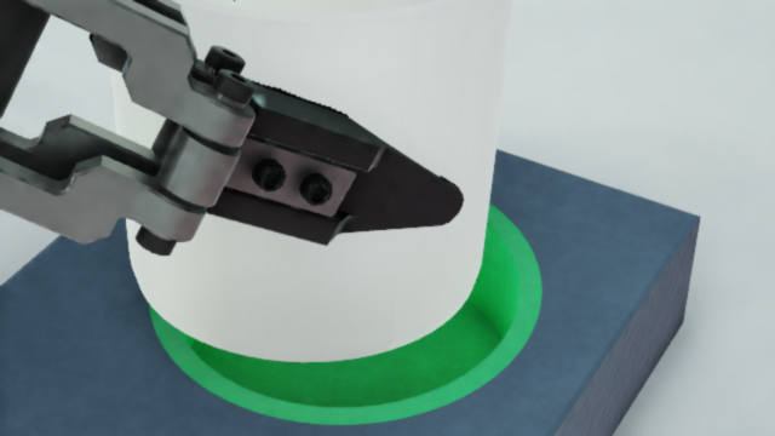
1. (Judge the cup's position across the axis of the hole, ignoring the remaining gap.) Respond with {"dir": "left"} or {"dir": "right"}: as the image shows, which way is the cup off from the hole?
{"dir": "left"}

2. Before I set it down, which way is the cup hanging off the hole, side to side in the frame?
Left

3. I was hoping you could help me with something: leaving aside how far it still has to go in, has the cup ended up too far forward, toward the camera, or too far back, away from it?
forward

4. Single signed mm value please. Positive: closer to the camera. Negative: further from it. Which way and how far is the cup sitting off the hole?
6.1

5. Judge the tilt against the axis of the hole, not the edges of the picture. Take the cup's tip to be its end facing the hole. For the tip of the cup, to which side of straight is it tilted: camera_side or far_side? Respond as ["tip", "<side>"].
["tip", "camera_side"]

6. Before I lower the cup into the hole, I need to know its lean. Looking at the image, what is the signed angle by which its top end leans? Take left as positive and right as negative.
-3°
